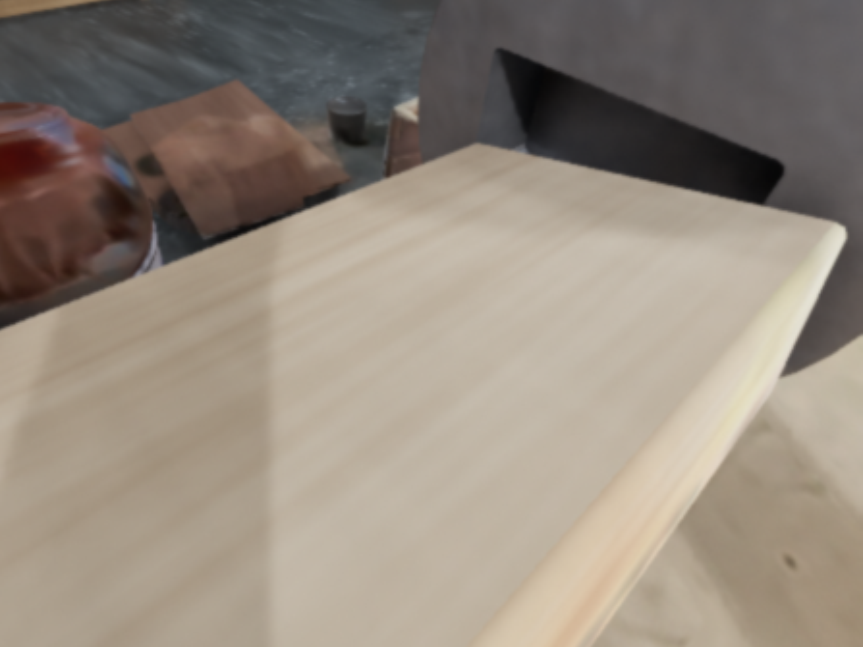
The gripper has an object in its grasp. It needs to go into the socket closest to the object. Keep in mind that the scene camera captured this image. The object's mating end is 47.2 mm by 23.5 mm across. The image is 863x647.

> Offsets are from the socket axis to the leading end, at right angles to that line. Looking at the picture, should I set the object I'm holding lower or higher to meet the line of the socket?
higher

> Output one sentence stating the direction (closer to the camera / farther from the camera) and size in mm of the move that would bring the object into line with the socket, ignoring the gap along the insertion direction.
Move it 6.8 mm farther from the camera.

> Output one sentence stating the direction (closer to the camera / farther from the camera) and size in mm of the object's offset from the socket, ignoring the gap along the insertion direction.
The object is 6.8 mm closer to the camera.

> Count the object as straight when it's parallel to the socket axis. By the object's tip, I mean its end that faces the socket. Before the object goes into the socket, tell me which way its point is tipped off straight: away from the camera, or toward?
Away

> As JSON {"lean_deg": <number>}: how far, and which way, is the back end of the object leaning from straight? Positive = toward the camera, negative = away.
{"lean_deg": 4}

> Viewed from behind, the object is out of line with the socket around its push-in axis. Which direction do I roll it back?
Clockwise

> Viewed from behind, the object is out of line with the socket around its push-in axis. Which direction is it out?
Counterclockwise

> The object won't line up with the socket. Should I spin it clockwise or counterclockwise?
Spin it 13° clockwise.
